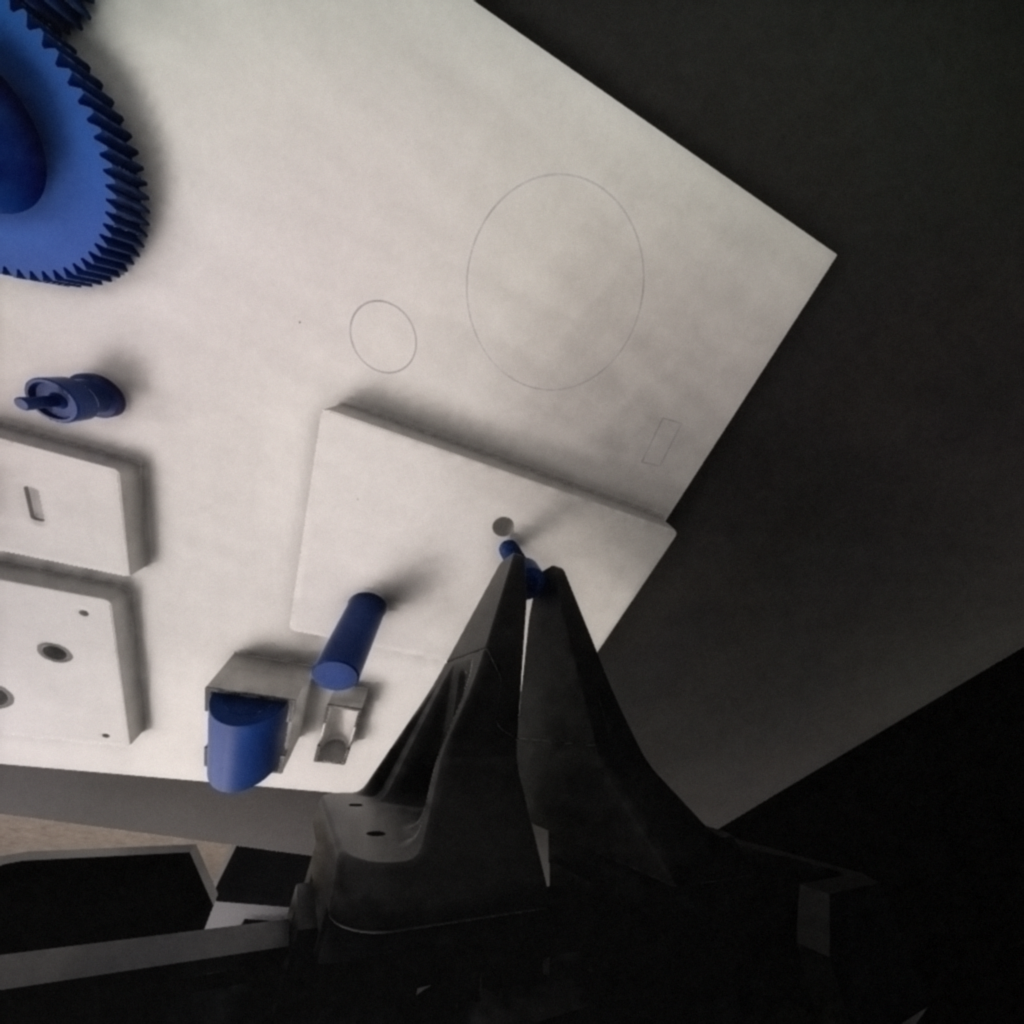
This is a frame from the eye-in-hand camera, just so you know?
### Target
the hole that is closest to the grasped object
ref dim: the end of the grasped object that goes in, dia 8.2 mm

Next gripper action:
Swing the grasped object's back end 11° to the left and 4° further from the camera, pivoting on its leading end. Move the grasped object 1 mm to the left and 9 mm nearer to the camera. Then slide it straight in.

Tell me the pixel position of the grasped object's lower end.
(508, 547)

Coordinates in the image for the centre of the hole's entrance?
(503, 527)

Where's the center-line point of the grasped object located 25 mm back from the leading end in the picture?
(525, 578)

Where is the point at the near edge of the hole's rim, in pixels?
(502, 517)

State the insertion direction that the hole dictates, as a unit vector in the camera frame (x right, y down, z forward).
[-0.09, -0.43, 0.90]

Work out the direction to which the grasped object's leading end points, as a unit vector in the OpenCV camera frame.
[-0.26, -0.33, 0.91]

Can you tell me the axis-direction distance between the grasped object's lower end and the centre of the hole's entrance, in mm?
3 mm

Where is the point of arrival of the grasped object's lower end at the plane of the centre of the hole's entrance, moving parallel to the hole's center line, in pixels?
(507, 544)
